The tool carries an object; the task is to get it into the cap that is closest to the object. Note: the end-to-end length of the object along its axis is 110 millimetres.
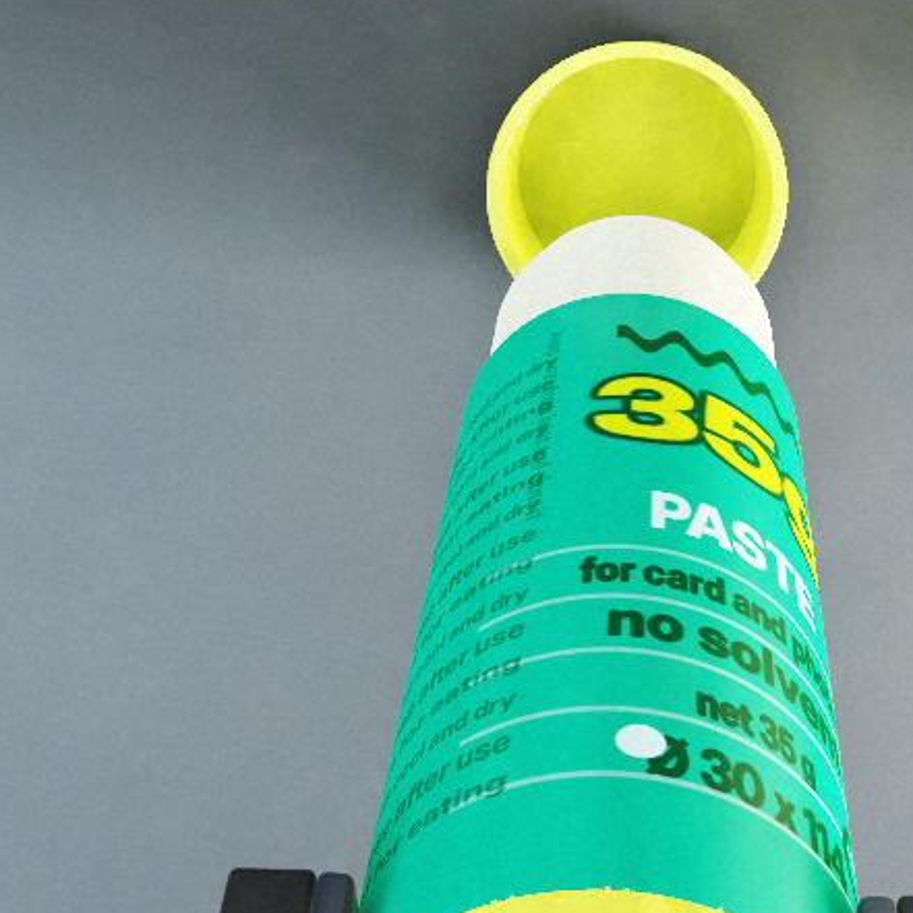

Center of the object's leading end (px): [634, 327]
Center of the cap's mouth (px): [637, 193]
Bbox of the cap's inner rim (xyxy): [500, 55, 772, 328]
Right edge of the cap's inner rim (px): [774, 194]
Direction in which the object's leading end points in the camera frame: [0.03, -0.44, 0.90]
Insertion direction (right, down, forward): [0.01, -0.17, 0.99]
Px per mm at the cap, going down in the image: 9.8
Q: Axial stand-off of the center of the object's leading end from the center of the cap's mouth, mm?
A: Unclear from nearly end-on: probably 0 to 16 mm. A look from the side would help.
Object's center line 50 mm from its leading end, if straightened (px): [634, 438]
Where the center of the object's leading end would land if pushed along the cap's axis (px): [634, 318]
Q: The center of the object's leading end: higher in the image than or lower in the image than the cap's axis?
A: Lower
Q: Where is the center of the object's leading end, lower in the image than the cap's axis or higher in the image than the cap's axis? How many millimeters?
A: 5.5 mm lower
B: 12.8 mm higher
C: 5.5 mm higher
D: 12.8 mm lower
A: D
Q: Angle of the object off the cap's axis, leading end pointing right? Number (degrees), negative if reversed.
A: 1
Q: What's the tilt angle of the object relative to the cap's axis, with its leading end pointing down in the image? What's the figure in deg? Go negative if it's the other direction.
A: -17
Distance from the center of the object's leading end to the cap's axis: 12.8 mm
